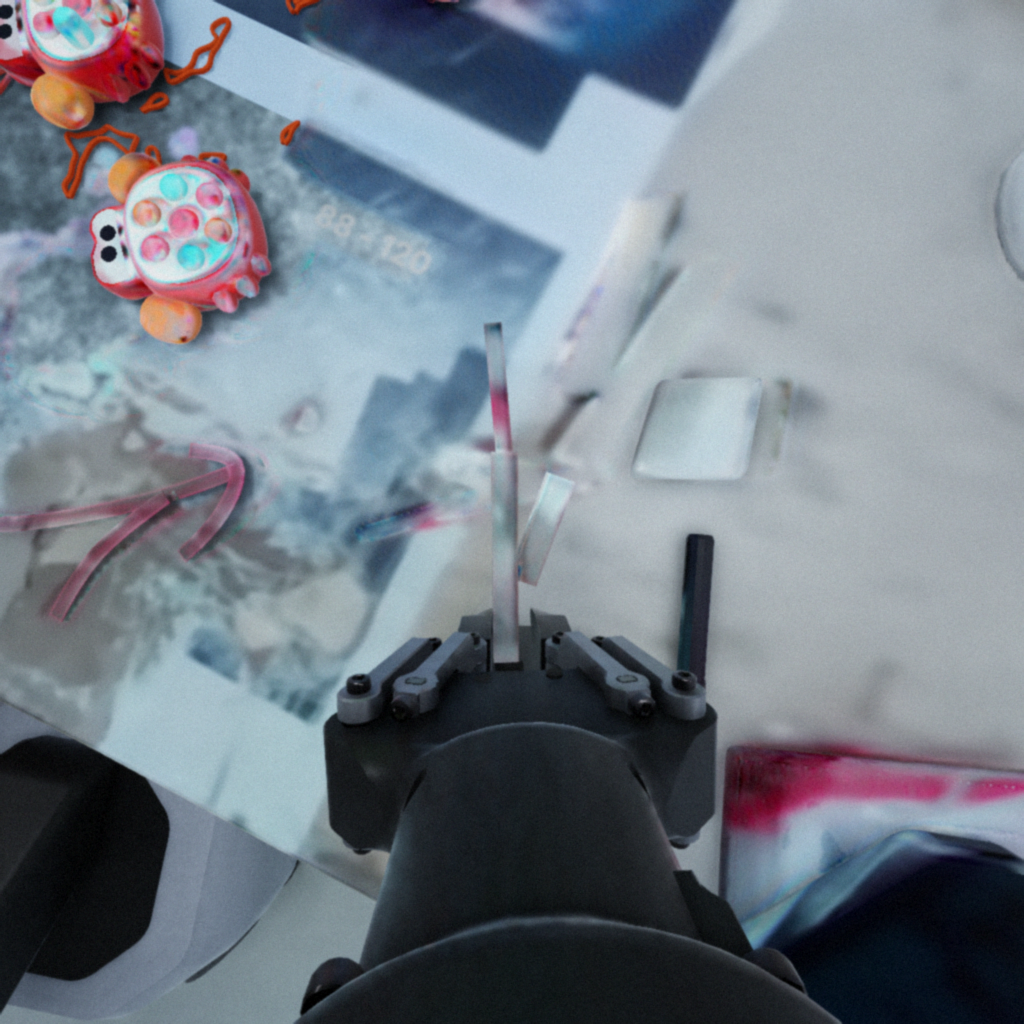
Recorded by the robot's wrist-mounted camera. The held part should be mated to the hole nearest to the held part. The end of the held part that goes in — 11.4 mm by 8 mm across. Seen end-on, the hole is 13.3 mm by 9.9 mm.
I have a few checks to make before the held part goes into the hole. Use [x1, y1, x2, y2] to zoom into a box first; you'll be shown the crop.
[470, 580, 590, 700]
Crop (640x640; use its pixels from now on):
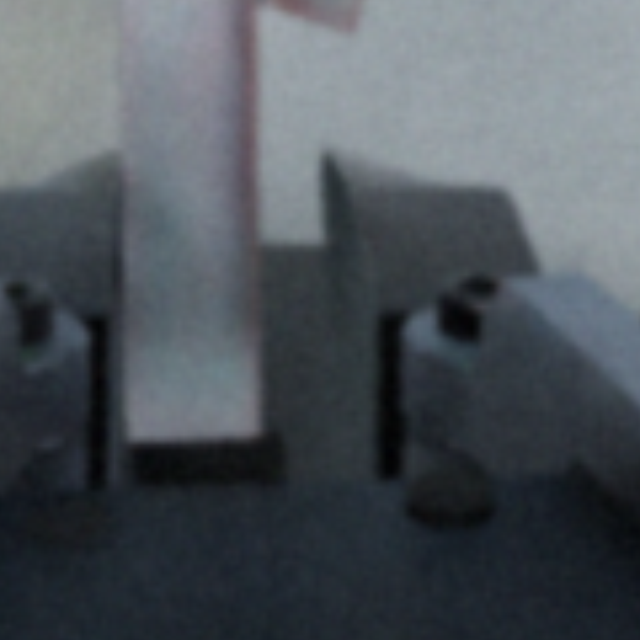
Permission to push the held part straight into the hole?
No. Swing the held part's back end 4 degrees right and 10 degrees toward the camera, pivoting on its leading end. Move the held part 1.9 mm right. Then push it straight in.
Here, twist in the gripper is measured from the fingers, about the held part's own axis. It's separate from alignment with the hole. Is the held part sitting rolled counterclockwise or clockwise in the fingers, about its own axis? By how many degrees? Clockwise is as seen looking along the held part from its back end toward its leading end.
Counterclockwise, 3 degrees
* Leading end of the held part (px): (190, 418)
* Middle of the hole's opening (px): (209, 468)
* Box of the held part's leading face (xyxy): [123, 392, 259, 445]
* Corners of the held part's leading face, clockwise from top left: (123, 399), (251, 392), (259, 437), (126, 445)
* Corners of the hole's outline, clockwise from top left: (131, 430), (283, 432), (291, 508), (132, 507)
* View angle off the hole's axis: 51 degrees
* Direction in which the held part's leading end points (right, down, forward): [0.02, 0.98, 0.18]
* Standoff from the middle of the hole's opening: 5.5 mm
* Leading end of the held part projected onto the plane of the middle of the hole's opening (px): (187, 471)
